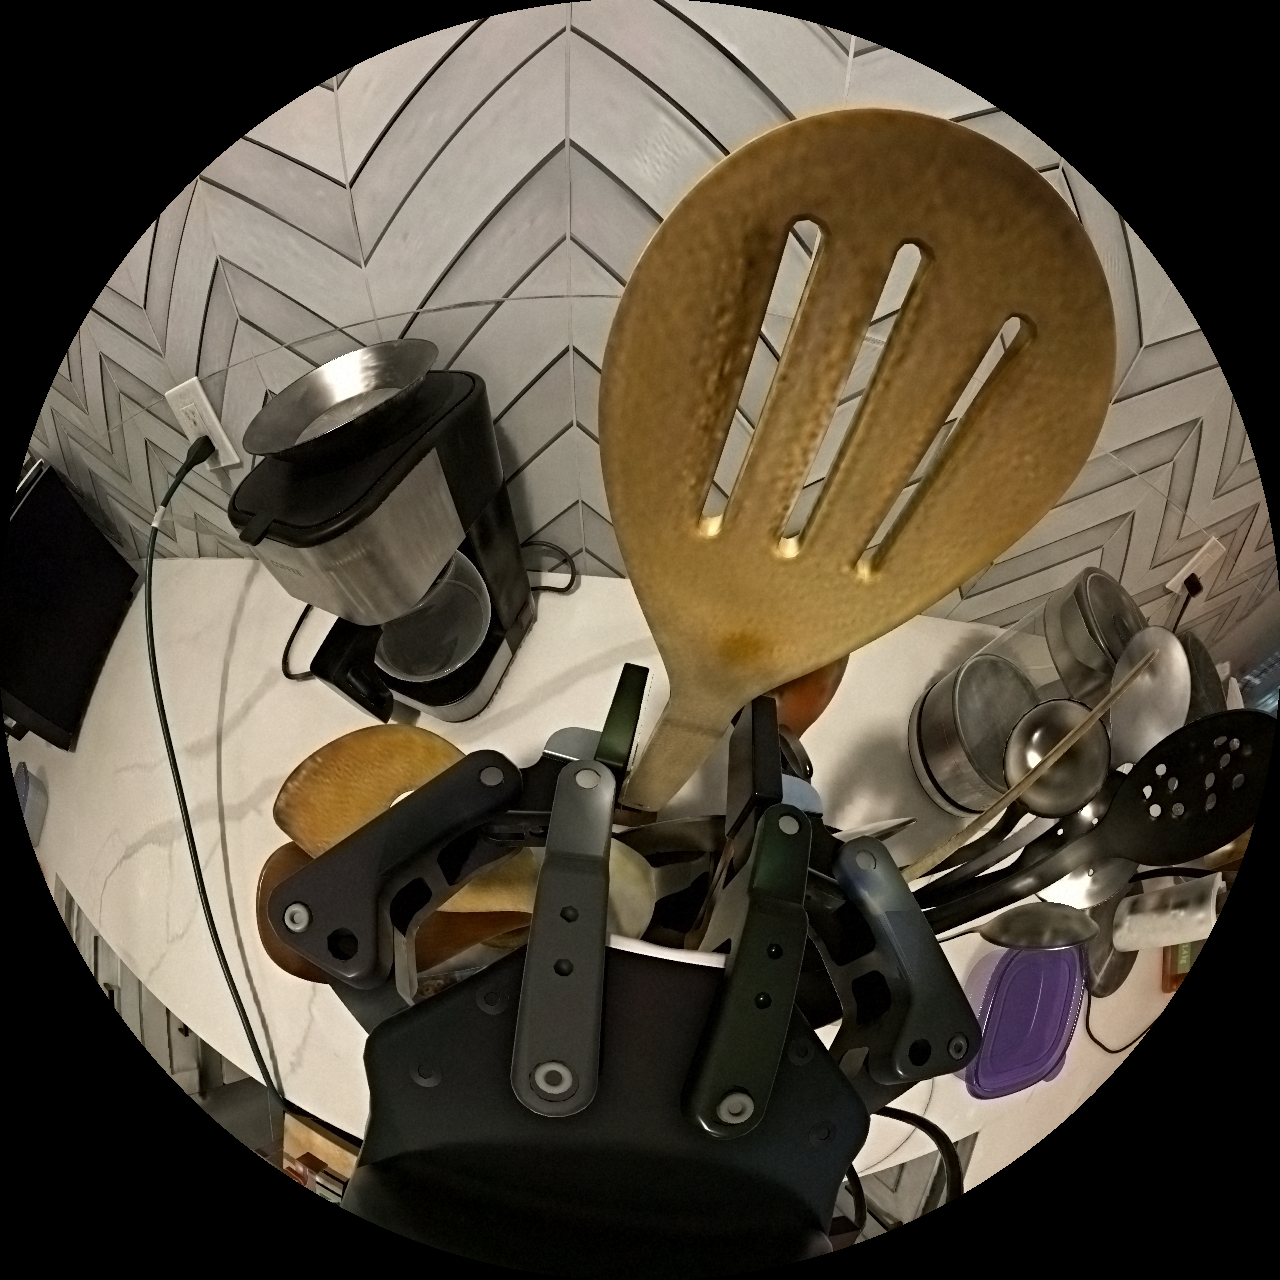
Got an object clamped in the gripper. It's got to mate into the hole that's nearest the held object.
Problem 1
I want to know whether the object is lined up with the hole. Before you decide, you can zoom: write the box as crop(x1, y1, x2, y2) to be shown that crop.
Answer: crop(580, 720, 710, 850)
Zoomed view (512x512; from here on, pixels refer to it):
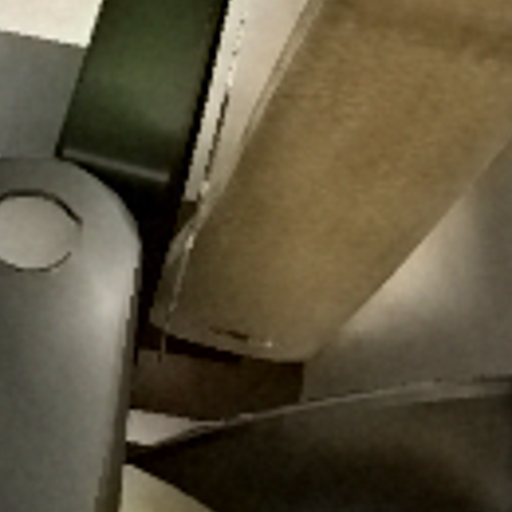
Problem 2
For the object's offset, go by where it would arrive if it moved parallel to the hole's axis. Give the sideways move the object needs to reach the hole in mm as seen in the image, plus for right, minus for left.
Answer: -10.7 mm
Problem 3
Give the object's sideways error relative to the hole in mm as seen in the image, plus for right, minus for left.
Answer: +10.7 mm
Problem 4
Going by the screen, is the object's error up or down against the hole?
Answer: The error is down on the screen.
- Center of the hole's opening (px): [159, 323]
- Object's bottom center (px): [223, 333]
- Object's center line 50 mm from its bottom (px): [258, 276]
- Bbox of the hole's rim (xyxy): [69, 288, 246, 363]
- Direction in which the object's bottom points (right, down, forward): [-0.10, 0.50, 0.86]
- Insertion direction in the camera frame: [-0.04, 0.52, 0.86]
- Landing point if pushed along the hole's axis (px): [218, 359]
